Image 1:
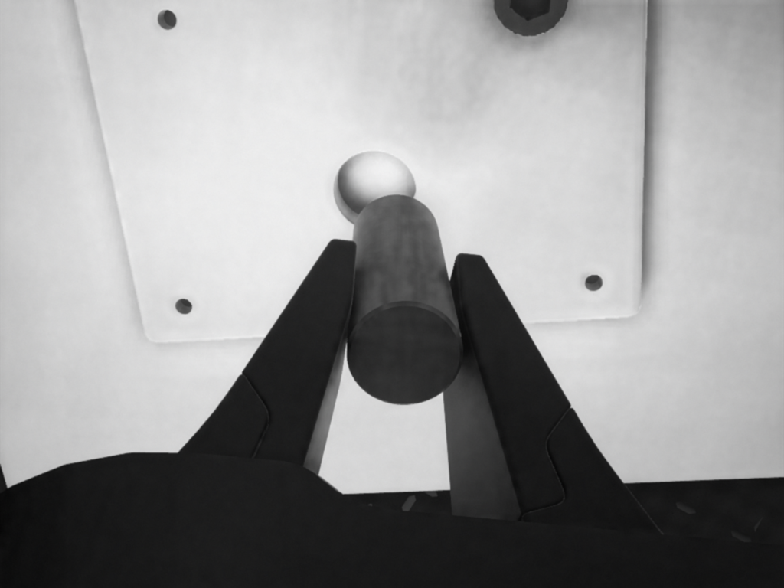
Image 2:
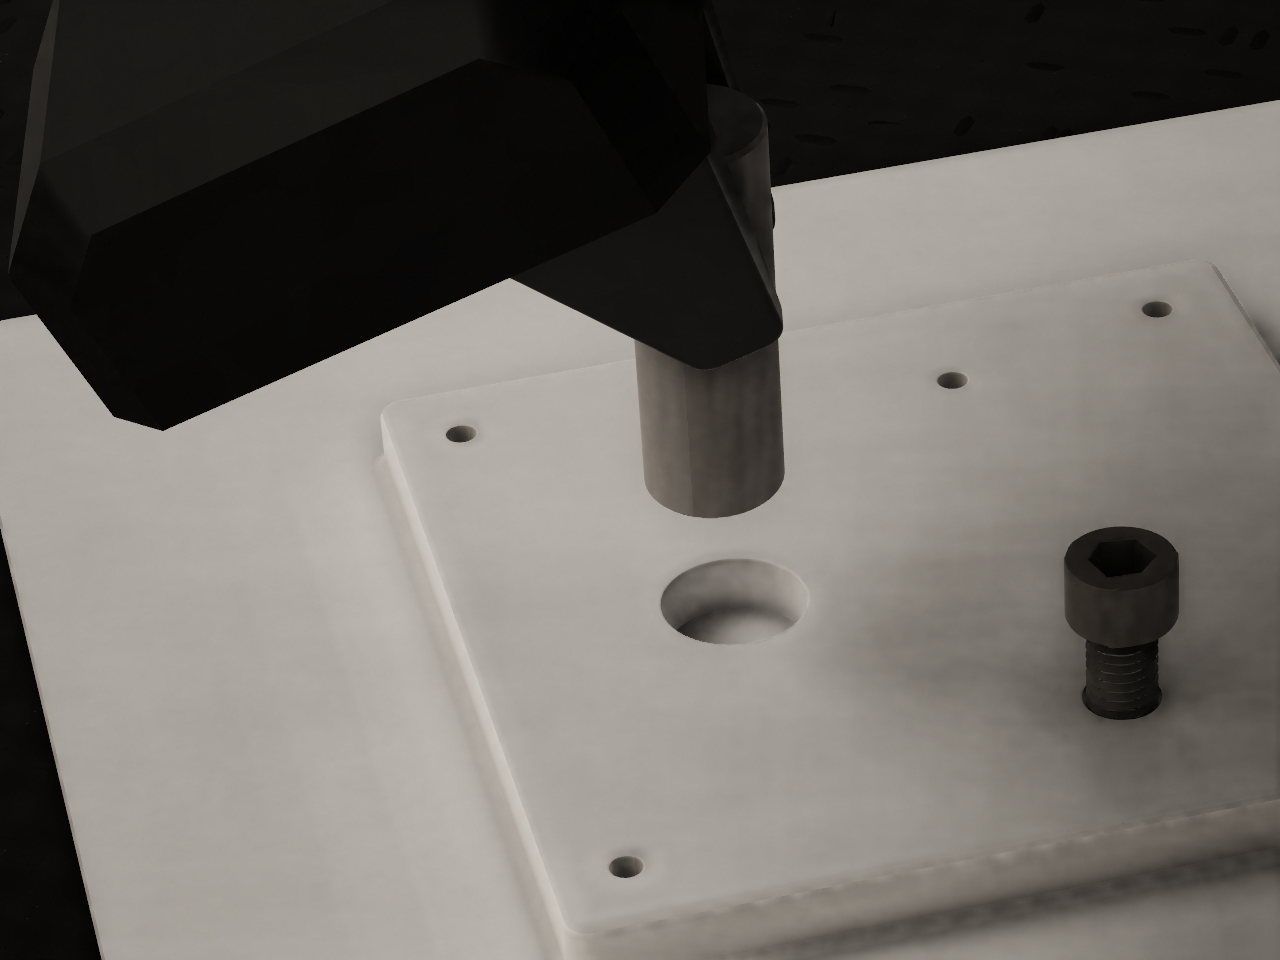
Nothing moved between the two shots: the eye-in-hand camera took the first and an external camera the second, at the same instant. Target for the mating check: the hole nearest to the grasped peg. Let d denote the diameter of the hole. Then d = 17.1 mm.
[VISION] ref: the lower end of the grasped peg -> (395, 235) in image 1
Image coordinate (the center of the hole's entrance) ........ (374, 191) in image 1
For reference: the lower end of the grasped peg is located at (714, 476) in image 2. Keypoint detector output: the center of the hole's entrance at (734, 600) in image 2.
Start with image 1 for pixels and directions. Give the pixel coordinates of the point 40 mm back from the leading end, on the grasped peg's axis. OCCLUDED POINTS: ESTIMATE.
(402, 327)
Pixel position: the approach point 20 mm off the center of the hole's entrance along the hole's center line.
(366, 221)
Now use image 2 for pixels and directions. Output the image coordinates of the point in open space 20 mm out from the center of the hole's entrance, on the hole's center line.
(725, 459)
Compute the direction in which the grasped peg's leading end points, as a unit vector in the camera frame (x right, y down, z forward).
[0.06, 0.78, 0.62]
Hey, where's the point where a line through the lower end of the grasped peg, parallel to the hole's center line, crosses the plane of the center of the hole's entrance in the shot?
(723, 629)
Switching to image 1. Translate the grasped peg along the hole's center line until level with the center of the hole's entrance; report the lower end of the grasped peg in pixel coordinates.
(401, 201)
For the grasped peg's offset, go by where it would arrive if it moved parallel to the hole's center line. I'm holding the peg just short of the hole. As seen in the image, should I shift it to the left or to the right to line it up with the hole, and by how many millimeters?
To the left, 5.9 mm
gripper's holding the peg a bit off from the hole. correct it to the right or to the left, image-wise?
to the left
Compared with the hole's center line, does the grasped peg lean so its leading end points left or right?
left
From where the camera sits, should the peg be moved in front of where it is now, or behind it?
in front
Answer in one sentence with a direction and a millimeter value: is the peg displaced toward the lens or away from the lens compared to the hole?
It is displaced 1.0 mm away from the lens.
